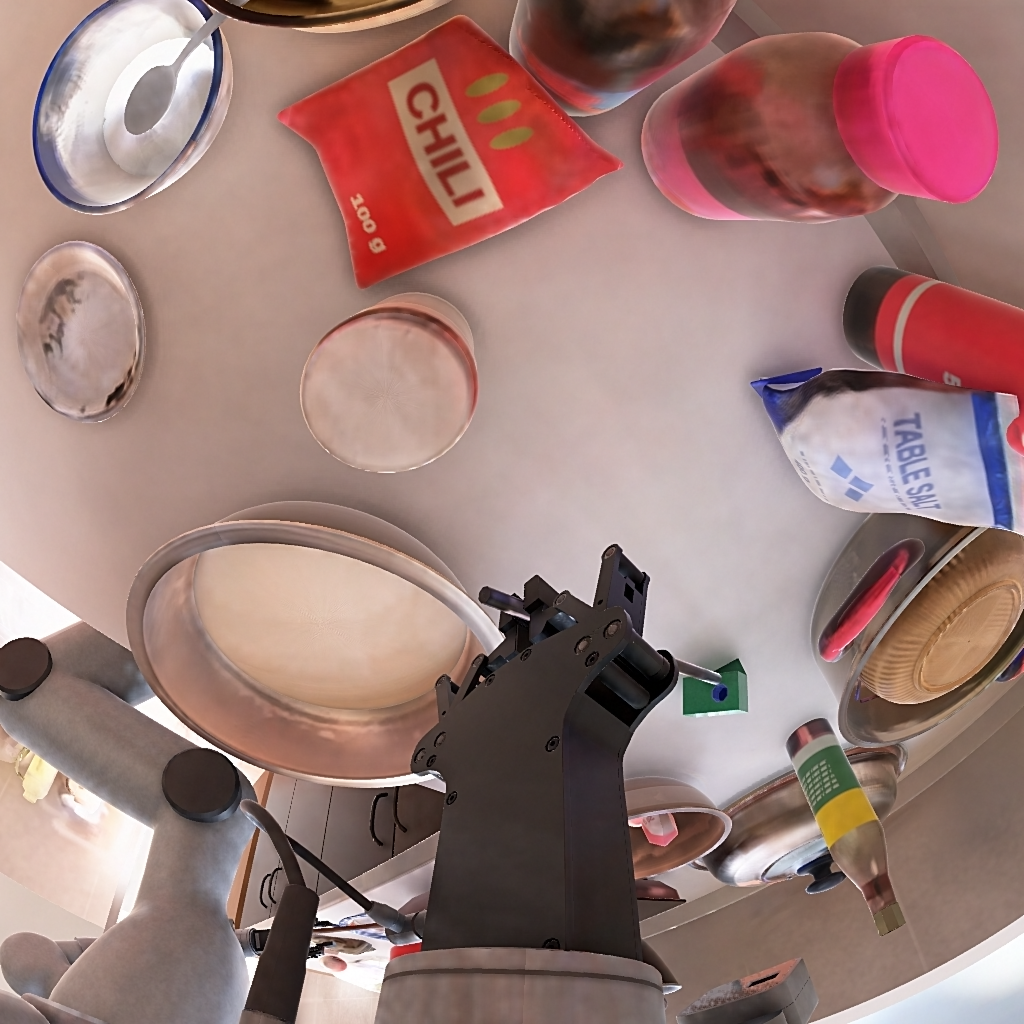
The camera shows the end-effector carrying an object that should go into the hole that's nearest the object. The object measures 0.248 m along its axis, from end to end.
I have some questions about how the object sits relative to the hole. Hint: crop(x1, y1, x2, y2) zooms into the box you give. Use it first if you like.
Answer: crop(660, 630, 760, 730)
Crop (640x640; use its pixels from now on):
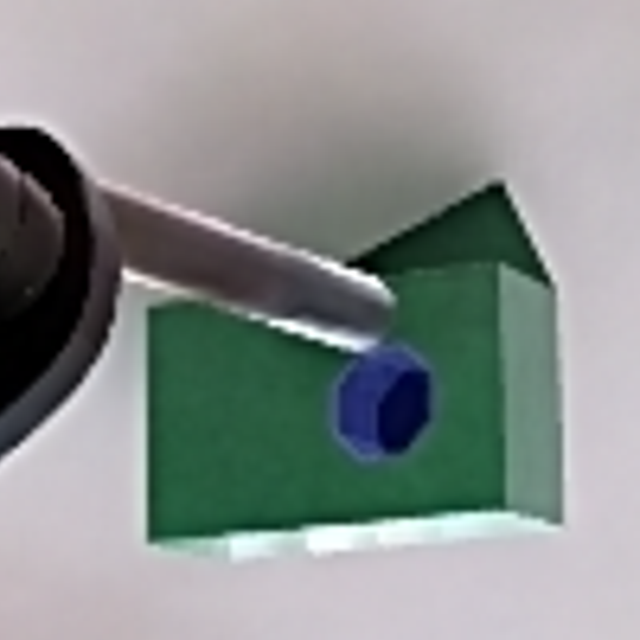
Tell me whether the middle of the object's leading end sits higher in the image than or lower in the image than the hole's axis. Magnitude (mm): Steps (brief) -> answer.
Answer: Leading end at [366, 314], hole at [383, 402]
Gap along the axis ≈ 15.3 mm
Pushed straight in, it lands at [405, 331]
Its miss has a component of 74.6 px toward the top of the picture
Scale that way ≈ 8.51 px/mm
Offset = 74.6 / 8.51 = 8.8 mm
Final answer: 8.8 mm higher
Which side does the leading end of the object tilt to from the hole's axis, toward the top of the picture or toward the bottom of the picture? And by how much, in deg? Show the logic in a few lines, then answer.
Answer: Leading end at [366, 314]
50 mm back along its center line: [212, 262]
If it were straight, that would be at [214, 248]
The difference has a component of 14.1 px toward the bottom of the picture
At about 9.89 px/mm, that's 14.1 / 9.89 = 1.4 mm
Its rear end leans asin(1.4 / 50) = 2° that way, so its leading end points toward the top of the picture
Final answer: 2° up
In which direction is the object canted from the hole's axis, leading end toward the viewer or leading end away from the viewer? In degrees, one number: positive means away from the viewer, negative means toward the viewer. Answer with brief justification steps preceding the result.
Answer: If it were straight, the object would be seen about 20° from end-on
It's seen about 20° from end-on
Its rear end leans 20 - 20 = 0°
Final answer: 0
